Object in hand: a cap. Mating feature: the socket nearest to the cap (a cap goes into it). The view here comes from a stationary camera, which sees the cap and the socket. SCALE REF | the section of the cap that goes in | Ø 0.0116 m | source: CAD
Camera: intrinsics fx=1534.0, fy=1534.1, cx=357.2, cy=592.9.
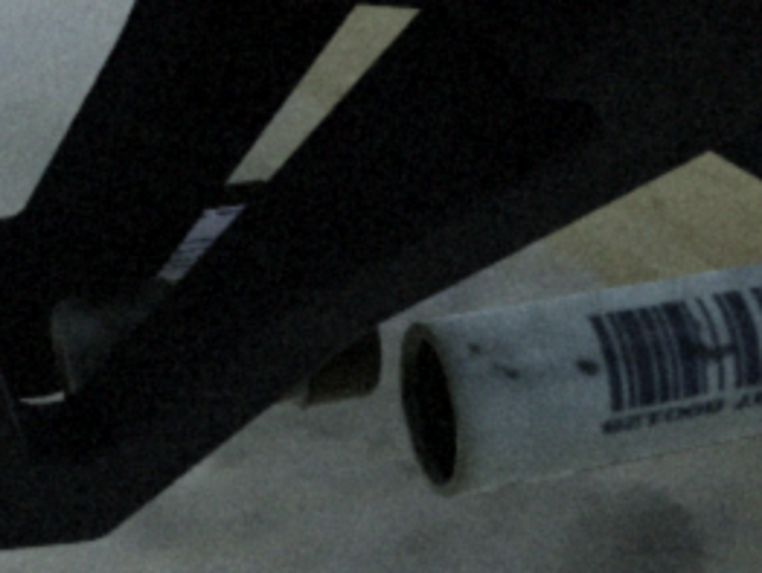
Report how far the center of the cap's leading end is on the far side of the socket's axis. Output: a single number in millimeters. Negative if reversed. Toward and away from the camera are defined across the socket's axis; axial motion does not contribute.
6.0
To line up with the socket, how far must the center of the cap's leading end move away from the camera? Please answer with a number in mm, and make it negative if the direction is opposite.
-6.0
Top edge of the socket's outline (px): [415, 336]
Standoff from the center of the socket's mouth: 2.8 mm
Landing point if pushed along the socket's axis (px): [391, 322]
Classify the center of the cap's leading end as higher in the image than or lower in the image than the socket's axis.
Higher
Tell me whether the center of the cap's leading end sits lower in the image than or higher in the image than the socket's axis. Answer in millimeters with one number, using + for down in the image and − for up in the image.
-7.7
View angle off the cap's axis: 74 degrees
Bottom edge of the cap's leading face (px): [372, 396]
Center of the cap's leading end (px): [359, 327]
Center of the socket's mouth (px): [428, 411]
